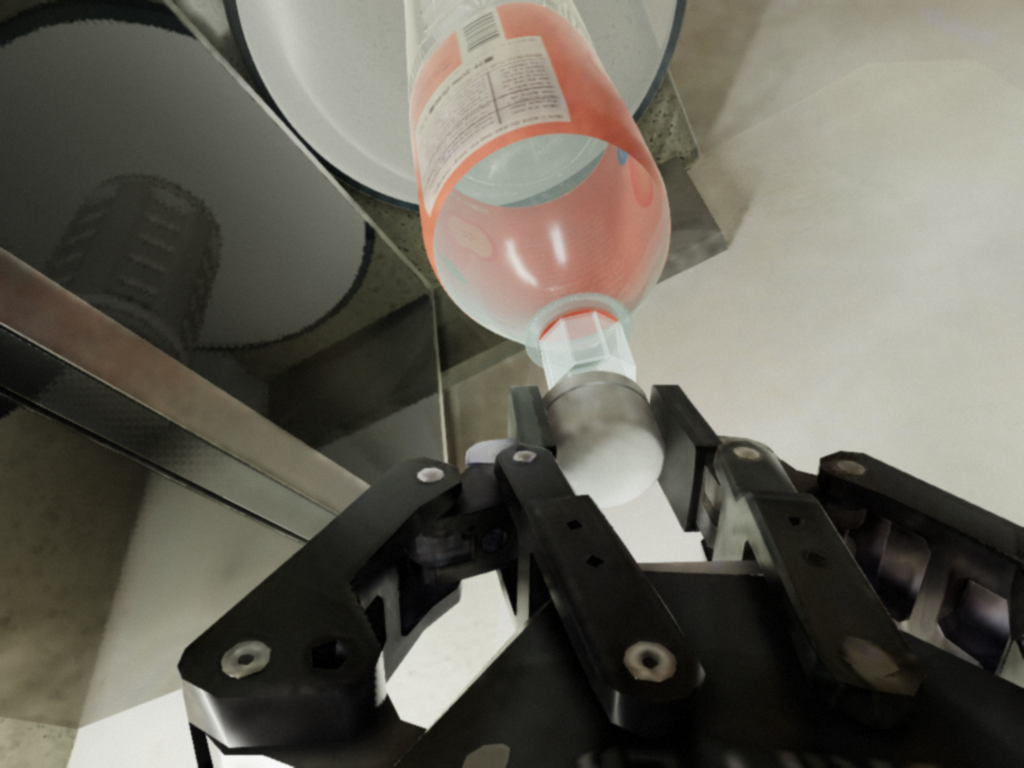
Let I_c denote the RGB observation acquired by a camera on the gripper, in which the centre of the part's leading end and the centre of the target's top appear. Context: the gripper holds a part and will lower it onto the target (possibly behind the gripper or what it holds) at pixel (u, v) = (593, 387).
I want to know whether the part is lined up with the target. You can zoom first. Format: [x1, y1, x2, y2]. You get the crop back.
[500, 310, 700, 510]
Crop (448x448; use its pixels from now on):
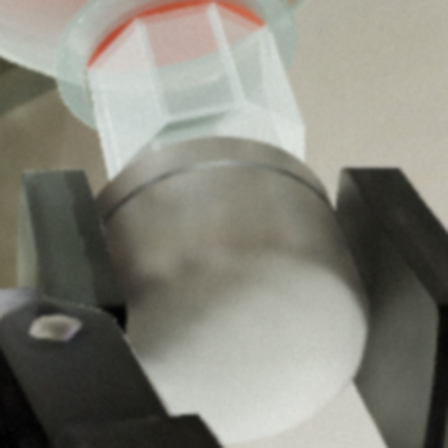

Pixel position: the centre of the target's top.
(208, 173)

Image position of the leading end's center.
(205, 240)

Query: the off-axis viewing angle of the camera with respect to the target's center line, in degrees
51°

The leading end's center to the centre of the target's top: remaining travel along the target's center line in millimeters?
8.6 mm

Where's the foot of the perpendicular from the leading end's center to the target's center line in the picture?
(223, 227)

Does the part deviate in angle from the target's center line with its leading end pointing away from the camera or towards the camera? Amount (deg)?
away, 13°

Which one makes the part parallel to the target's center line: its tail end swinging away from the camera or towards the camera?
away

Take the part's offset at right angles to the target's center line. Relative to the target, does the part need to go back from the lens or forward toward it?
Forward toward the lens, 1.7 mm.

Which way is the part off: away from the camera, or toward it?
away
